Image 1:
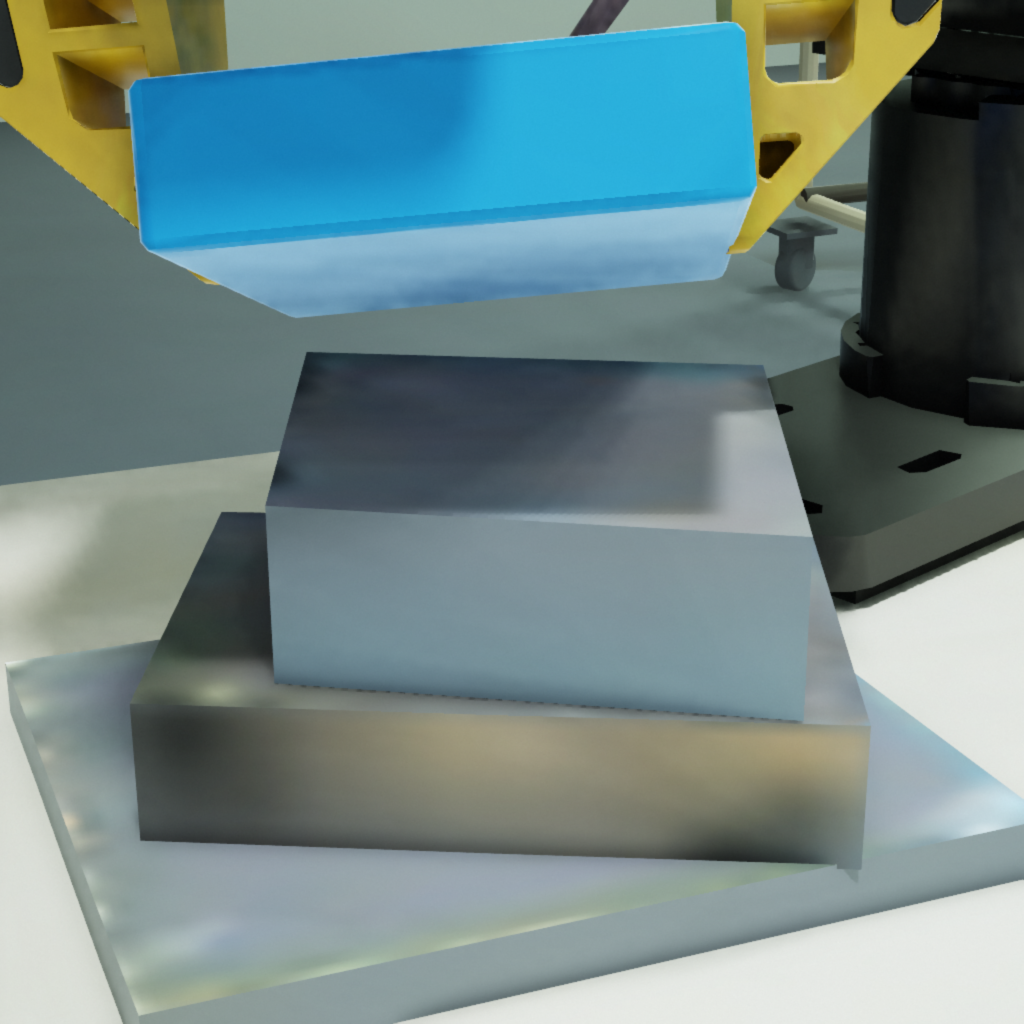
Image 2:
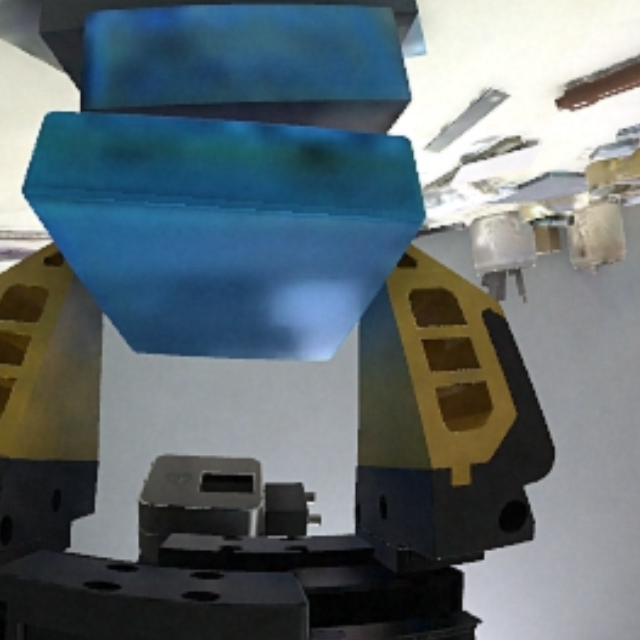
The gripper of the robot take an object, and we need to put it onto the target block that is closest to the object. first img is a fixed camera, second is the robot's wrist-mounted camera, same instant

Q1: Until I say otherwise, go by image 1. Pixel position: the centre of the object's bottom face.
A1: (475, 270)
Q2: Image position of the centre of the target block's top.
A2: (527, 431)
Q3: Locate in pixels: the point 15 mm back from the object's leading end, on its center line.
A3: (466, 155)
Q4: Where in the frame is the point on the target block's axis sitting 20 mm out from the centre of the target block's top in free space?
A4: (527, 286)
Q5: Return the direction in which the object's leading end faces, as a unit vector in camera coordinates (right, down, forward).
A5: [0.08, 1.00, 0.02]
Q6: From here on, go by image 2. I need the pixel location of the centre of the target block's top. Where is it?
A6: (251, 155)
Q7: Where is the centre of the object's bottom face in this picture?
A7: (230, 240)
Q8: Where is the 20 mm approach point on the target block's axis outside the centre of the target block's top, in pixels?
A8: (256, 230)
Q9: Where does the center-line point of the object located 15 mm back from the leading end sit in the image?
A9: (228, 294)
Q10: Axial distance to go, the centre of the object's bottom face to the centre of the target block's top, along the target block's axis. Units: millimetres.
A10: 22.2 mm
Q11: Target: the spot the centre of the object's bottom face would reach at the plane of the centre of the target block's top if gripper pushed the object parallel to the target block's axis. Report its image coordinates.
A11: (225, 157)
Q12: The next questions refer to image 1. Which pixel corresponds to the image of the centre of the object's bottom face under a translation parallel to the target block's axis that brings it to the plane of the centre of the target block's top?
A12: (477, 432)
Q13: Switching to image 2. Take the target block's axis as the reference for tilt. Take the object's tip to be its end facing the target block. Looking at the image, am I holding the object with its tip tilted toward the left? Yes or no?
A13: No
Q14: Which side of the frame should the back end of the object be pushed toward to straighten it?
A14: Right
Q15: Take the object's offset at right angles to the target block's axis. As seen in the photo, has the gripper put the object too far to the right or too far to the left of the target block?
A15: It has put it too far to the left.
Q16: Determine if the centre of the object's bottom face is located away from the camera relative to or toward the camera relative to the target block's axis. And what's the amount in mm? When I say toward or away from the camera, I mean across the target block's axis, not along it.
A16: Away, 0.3 mm
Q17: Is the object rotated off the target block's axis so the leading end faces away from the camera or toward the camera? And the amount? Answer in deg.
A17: Away, 20°
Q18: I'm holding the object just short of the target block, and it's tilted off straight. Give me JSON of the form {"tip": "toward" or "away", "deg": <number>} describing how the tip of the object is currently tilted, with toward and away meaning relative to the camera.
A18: {"tip": "away", "deg": 20}
